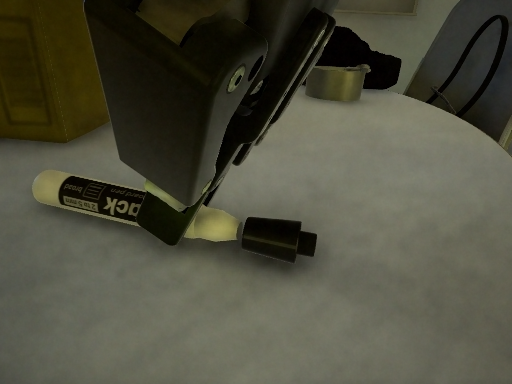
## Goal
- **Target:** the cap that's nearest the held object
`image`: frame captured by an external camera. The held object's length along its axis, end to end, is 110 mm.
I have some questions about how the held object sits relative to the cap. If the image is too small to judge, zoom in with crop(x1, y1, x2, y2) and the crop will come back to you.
crop(180, 190, 280, 290)
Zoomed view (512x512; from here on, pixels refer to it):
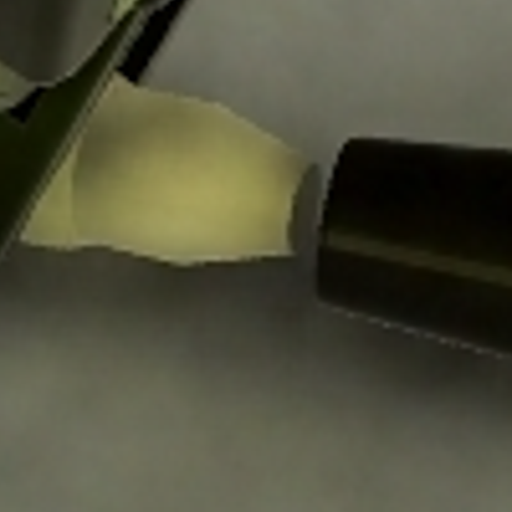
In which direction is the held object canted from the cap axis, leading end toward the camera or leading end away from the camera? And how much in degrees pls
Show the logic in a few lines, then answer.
Leading end at (305, 208)
20 mm back along its center line: (97, 160)
If it were straight, that would be at (88, 169)
The difference has a component of 5.8 px away from the camera
At about 3.82 px/mm, that's 5.8 / 3.82 = 1.5 mm
Its rear end leans asin(1.5 / 20) = 4° that way, so its leading end points toward the camera
Answer: 4 degrees toward
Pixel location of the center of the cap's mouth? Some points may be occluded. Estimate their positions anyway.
(341, 221)
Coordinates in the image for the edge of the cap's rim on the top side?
(356, 138)
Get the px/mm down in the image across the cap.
11.7
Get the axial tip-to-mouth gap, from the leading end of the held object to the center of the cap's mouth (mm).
3.4
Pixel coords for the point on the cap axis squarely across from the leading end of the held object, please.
(303, 214)
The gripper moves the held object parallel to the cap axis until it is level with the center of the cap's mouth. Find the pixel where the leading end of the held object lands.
(343, 215)
